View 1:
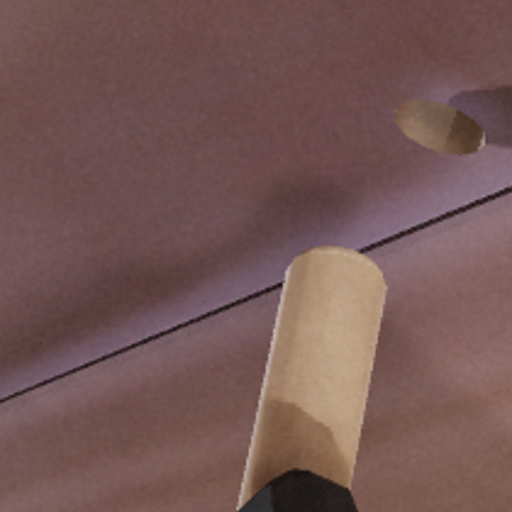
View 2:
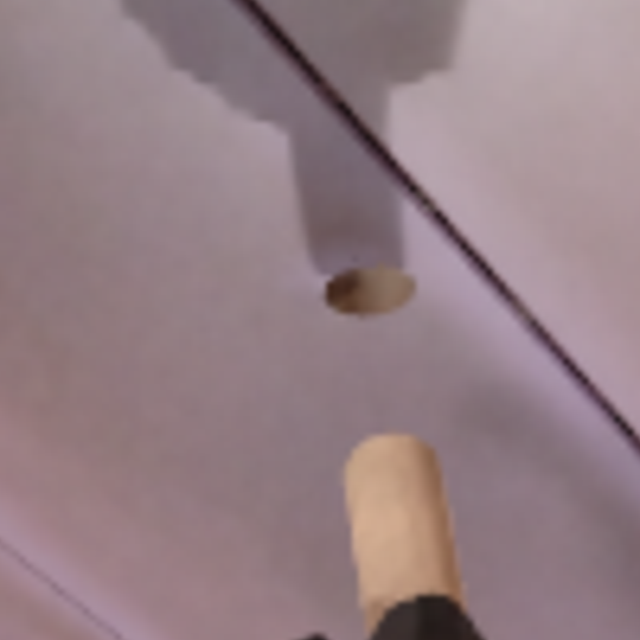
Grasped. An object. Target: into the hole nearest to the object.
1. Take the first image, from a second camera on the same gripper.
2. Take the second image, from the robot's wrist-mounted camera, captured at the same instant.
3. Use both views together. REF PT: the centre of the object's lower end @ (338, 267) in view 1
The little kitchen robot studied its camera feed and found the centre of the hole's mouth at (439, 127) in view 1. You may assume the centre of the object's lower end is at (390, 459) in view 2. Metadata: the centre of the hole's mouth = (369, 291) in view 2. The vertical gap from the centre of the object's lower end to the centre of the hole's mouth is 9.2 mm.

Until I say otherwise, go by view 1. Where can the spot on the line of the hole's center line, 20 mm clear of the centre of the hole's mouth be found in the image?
(326, 440)
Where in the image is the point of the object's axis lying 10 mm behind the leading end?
(308, 426)
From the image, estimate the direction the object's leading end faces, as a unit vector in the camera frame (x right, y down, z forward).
[0.17, -0.89, 0.43]
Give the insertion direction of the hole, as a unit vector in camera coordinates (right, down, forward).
[0.32, -0.88, 0.36]
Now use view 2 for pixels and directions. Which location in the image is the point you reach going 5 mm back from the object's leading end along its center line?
(401, 528)
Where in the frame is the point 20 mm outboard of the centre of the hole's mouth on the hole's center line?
(407, 600)
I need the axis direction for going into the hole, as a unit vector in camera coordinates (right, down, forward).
[-0.02, -0.74, 0.67]
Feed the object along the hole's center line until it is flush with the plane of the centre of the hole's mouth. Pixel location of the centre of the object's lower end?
(374, 324)
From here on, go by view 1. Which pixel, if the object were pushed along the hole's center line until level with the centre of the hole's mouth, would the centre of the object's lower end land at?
(389, 131)
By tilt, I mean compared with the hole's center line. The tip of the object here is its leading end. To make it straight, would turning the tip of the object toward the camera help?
Yes
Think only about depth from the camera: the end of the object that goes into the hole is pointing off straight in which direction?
Away from the camera
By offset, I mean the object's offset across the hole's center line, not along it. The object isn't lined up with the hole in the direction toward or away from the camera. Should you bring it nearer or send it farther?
Nearer
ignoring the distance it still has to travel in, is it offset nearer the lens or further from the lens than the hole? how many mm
further from the lens, 2.5 mm
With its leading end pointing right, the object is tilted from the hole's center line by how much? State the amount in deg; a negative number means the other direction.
-8.2
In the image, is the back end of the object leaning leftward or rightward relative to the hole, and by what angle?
Rightward, 8.2°
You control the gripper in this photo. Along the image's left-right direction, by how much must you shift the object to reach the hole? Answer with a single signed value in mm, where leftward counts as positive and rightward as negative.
-2.6 mm
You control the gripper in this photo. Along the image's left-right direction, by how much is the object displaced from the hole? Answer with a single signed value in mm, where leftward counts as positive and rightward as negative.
+2.6 mm
